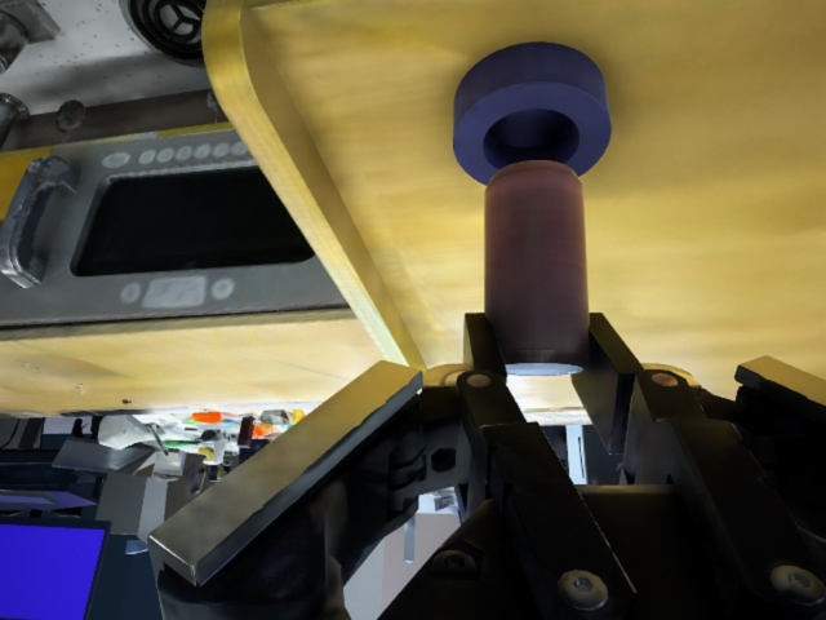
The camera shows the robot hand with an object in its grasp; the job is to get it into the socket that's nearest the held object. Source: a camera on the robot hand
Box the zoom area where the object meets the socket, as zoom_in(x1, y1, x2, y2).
zoom_in(370, 20, 770, 420)
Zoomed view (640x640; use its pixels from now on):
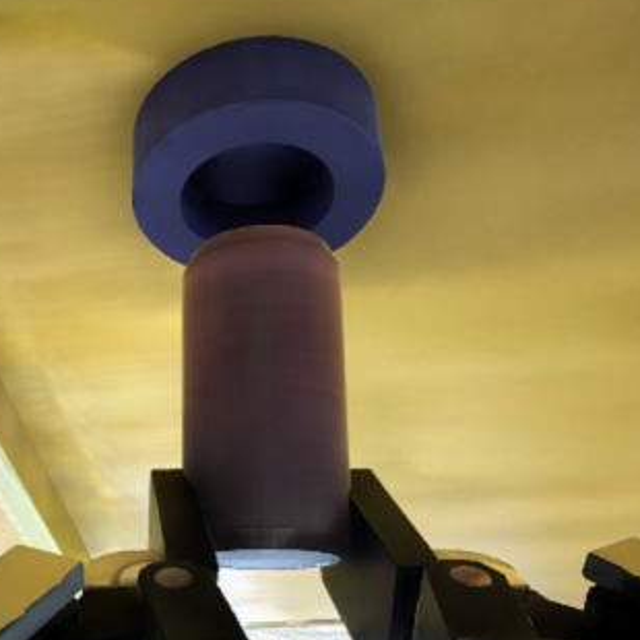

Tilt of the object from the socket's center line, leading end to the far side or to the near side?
near side

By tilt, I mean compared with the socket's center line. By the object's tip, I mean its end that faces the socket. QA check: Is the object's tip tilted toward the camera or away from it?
The tip is tilted 13° toward the camera.

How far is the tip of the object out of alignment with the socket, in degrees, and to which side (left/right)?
2 degrees, right

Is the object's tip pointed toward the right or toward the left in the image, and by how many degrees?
Toward the right, 2°

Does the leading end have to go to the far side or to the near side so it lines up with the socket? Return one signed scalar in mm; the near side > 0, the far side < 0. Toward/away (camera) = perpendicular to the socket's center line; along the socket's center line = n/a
-3.0

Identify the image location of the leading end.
(259,256)

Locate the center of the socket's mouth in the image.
(256,199)

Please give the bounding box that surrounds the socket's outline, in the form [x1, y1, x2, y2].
[179, 142, 334, 249]

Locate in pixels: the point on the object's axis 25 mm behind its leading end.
(262,391)

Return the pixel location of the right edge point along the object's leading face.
(332,251)

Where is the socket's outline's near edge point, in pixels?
(252,143)

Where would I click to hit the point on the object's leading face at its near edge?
(257,223)

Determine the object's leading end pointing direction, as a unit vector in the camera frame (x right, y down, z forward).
[0.03, -0.97, 0.24]

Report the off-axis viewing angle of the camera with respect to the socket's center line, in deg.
48

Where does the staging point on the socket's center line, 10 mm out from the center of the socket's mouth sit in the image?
(258,241)

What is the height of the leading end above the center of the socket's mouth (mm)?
15.9

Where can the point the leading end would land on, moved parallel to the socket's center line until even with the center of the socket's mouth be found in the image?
(255,188)
